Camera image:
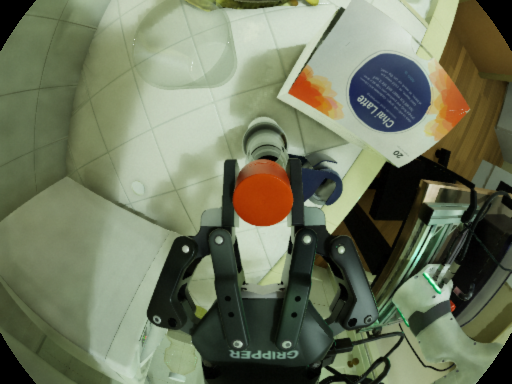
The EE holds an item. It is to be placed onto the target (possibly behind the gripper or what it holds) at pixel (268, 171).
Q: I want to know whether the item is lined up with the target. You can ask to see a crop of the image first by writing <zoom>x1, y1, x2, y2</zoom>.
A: <zoom>220, 130, 320, 230</zoom>
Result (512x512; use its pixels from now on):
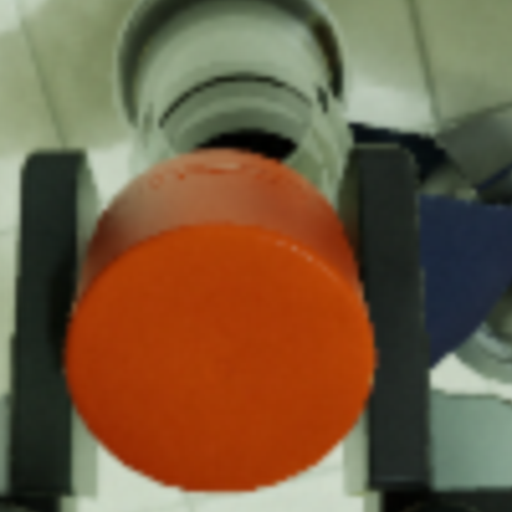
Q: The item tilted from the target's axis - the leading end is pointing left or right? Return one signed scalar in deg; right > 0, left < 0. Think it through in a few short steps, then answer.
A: Leading end at (219, 276)
20 mm back along its center line: (219, 359)
If it were straight, that would be at (222, 354)
The difference has a component of 3.2 px left
At about 9.93 px/mm, that's 3.2 / 9.93 = 0.3 mm
Its tail end leans asin(0.3 / 20) = 1° that way, so its leading end points right
So: +1
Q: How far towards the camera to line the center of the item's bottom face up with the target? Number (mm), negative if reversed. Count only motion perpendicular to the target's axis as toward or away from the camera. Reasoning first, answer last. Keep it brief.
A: Leading end at (219, 276), target at (248, 211)
Gap along the axis ≈ 7.5 mm
Pushed straight on, it lands at (218, 252)
Its miss has a component of 38.7 px farther from the camera
Scale that way ≈ 7.55 px/mm
Offset = 38.7 / 7.55 = 5.1 mm
So: +5.1
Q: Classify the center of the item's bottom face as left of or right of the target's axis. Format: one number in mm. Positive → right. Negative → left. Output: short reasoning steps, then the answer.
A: Leading end at (219, 276), target at (248, 211)
Gap along the axis ≈ 7.5 mm
Pushed straight on, it lands at (218, 252)
Its miss has a component of 33.3 px left
Scale that way ≈ 8.08 px/mm
Offset = 33.3 / 8.08 = 4.1 mm
So: -4.1
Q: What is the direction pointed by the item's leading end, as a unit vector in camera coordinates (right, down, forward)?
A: [0.03, -0.46, 0.89]
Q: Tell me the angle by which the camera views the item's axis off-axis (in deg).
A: 25 degrees
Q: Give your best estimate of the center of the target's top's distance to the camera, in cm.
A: 12.7 cm
